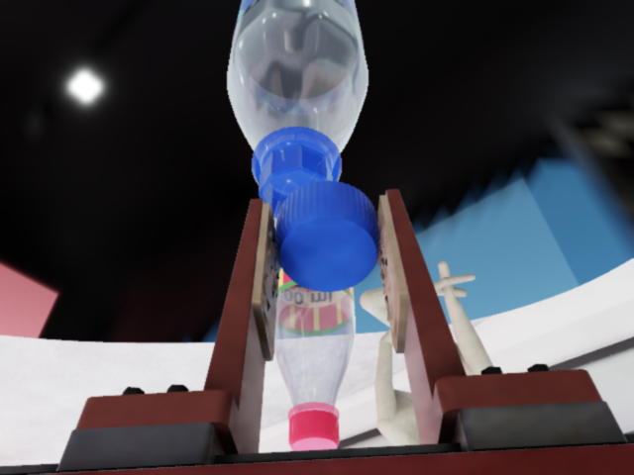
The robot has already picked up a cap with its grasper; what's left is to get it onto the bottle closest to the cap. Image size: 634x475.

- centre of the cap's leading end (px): (326, 223)
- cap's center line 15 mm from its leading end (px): (328, 254)
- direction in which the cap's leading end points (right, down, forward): [-0.01, -0.61, 0.79]
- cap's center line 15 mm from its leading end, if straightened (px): (328, 259)
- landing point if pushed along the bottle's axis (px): (325, 191)
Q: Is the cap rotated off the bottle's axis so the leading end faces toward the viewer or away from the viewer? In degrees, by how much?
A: away, 7°
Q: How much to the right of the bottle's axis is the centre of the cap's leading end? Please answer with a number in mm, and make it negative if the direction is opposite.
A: 9.5
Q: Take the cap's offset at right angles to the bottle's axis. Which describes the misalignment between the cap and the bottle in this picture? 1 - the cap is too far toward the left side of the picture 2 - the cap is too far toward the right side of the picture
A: 2
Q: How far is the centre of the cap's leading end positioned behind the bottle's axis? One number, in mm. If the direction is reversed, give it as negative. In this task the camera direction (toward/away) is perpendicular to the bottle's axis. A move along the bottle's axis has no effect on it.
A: -2.1
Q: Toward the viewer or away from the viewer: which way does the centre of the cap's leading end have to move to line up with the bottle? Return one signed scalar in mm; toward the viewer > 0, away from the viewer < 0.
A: -2.1
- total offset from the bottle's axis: 9.7 mm
